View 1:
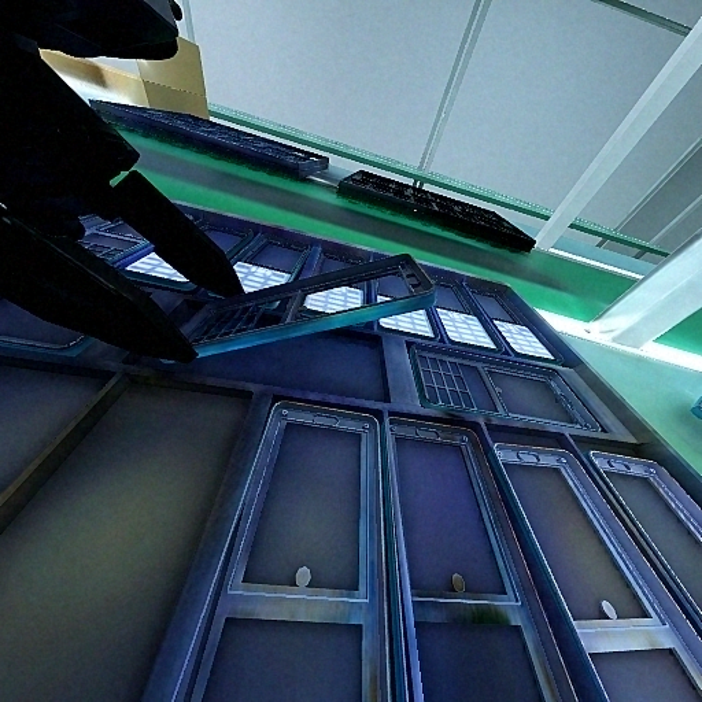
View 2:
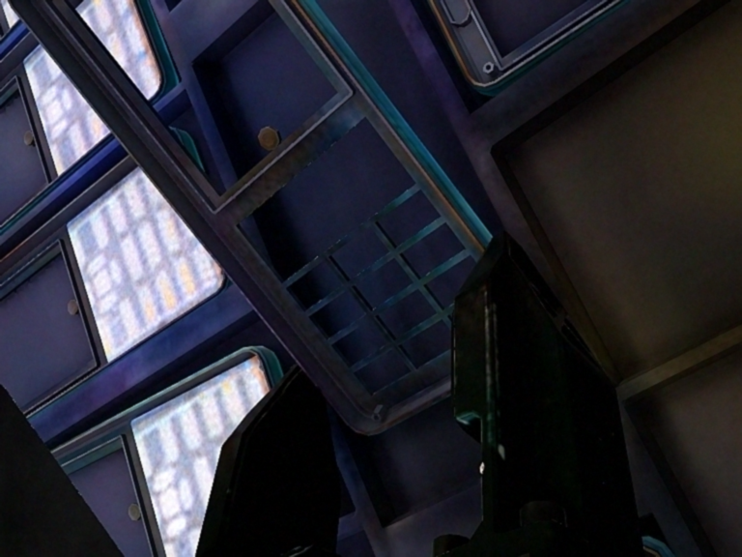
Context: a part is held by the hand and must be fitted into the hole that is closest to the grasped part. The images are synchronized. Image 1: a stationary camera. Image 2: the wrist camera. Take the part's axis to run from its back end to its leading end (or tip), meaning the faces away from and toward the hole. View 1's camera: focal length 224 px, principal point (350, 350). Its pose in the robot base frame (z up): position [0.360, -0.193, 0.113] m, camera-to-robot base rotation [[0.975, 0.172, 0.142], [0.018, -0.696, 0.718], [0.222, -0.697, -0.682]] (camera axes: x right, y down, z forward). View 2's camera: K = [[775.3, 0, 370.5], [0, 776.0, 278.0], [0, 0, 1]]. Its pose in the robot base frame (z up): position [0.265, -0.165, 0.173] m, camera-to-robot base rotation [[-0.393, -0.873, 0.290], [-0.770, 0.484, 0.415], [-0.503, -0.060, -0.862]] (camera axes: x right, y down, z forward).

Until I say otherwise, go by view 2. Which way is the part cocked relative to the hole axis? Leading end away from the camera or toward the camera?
away
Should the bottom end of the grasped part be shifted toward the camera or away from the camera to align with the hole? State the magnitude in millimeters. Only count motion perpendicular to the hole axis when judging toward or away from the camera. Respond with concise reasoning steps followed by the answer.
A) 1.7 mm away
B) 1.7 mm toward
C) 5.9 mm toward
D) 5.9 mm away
View 2: leading end at (278, 146), hole at (361, 211)
View 1: leading end at (298, 311), hole at (279, 345)
Let g be the gap along the axis, d the offset away from view 2's camera, and s the offset downward in view 2
s ≈ -8.8 mm
In view 2 it looks 20.9 mm out along the axis: 0.53 g + 0.85 d + 0.04 s = 20.9
In view 1 it looks 9.5 mm across the axis (right is positive): 0.86 d - 0.5 s = 9.5
Solving: g = 30.6 mm, d = 5.9 mm
Answer: C
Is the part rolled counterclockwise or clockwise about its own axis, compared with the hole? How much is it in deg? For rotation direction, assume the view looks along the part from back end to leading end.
counterclockwise, 1°
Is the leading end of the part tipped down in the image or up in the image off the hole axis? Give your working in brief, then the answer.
Leading end at (278, 146)
10 mm back along its center line: (256, 158)
If it were straight, that would be at (249, 136)
The difference has a component of 18.9 px down in the image
At about 4.92 px/mm, that's 18.9 / 4.92 = 3.8 mm
Its back end leans asin(3.8 / 10) = 22° that way, so its leading end points up in the image
Answer: up
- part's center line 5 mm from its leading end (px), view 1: (294, 302)
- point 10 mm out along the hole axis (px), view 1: (279, 334)
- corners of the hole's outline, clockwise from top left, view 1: (115, 363), (184, 297), (382, 335), (391, 403)
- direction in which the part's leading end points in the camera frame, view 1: [0.24, 0.77, 0.59]
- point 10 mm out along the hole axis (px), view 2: (340, 206)
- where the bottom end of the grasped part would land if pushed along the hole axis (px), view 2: (353, 172)
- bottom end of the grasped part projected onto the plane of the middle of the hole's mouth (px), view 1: (295, 351)
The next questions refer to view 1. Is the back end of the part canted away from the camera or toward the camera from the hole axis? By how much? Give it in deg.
away, 12°
